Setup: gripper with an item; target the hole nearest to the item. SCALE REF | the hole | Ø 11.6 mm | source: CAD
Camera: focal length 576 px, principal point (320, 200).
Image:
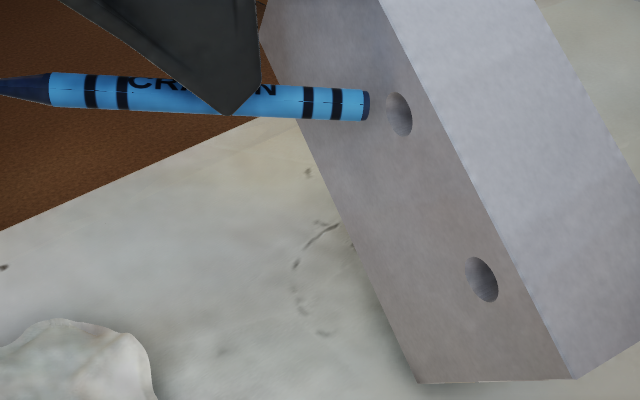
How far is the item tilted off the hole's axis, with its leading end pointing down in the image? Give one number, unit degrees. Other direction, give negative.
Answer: 20

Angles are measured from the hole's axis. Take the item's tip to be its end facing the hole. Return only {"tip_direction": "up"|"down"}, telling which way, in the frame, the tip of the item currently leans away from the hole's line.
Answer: {"tip_direction": "down"}

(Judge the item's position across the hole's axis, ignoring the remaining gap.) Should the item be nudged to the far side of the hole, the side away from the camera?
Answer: No

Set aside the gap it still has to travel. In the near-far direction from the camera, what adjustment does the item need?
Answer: Move it nearer the camera.

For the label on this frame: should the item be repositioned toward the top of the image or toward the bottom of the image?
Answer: Bottom

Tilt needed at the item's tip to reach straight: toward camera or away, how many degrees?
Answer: Away, 15°

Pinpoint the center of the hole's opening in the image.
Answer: (398, 114)

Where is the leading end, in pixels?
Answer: (367, 105)

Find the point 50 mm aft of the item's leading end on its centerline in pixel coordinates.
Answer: (160, 95)

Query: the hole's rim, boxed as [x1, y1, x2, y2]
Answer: [385, 91, 412, 136]

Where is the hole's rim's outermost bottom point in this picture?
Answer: (405, 136)

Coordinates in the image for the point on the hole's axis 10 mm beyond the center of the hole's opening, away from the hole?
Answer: (364, 125)

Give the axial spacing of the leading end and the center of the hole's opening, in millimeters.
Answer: 6 mm

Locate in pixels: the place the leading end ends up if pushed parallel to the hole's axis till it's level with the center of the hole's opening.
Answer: (387, 99)

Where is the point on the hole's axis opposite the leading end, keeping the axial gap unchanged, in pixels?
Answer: (377, 121)

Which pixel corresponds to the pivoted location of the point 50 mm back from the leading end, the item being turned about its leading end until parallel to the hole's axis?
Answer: (173, 167)

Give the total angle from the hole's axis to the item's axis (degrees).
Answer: 25°
